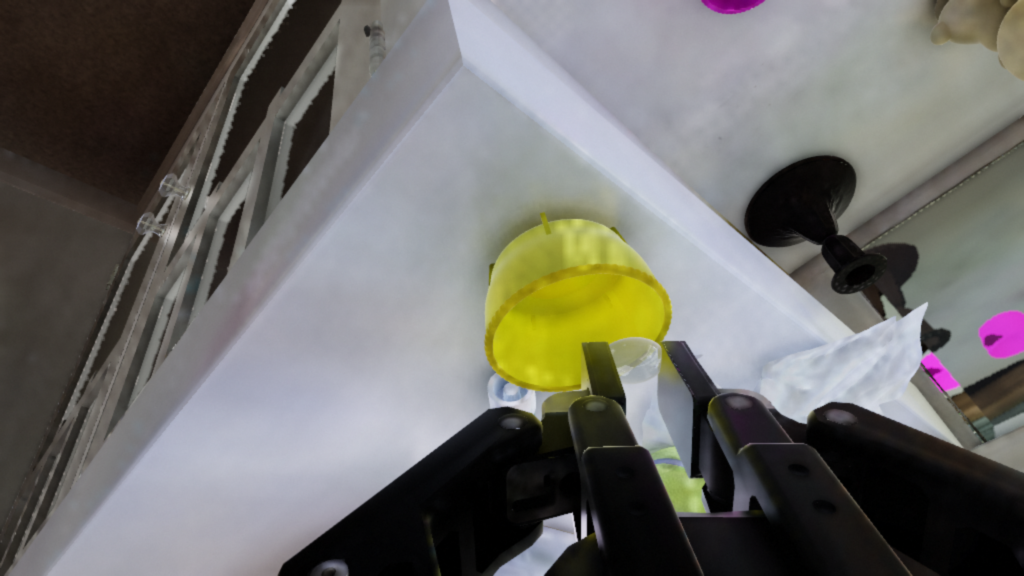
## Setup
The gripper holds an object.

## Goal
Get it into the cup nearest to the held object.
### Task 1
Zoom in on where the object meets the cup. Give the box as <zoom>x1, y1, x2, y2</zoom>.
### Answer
<zoom>400, 20, 840, 460</zoom>
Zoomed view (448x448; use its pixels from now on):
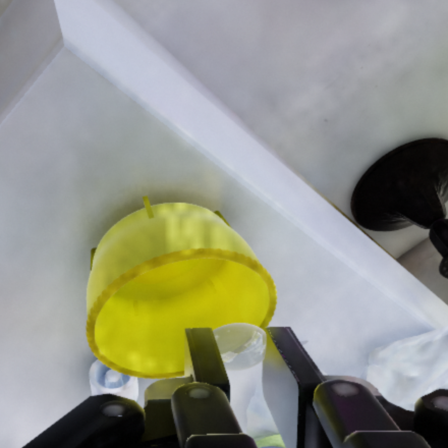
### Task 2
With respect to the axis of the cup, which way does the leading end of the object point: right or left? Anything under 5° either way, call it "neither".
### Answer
right
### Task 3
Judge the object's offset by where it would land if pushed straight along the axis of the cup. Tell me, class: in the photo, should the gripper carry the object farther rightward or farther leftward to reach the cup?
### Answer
It should carry it farther leftward.
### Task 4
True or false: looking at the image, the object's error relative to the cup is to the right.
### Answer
True
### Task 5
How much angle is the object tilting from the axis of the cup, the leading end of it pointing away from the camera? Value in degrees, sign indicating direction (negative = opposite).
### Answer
0
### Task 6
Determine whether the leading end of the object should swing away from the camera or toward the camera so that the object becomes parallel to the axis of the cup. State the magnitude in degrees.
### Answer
0°
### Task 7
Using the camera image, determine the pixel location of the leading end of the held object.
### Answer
[234, 339]
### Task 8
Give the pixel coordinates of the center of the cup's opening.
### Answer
[183, 323]
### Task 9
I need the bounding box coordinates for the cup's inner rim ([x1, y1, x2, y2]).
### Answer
[95, 259, 270, 375]
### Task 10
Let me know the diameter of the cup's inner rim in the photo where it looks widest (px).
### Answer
180 px
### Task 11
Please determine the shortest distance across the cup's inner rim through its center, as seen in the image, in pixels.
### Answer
108 px
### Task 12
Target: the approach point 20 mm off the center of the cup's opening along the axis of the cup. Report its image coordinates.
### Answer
[200, 378]
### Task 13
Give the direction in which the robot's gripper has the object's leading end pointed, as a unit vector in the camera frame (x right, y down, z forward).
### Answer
[0.00, -0.76, 0.65]
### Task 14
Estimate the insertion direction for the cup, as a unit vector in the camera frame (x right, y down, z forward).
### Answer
[-0.16, -0.71, 0.69]
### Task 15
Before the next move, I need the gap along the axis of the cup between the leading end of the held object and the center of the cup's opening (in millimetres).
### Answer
11.0 mm
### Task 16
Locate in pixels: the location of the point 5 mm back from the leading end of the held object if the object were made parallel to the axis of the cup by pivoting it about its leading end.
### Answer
[240, 353]
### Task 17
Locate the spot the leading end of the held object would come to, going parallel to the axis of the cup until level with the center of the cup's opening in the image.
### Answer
[223, 310]
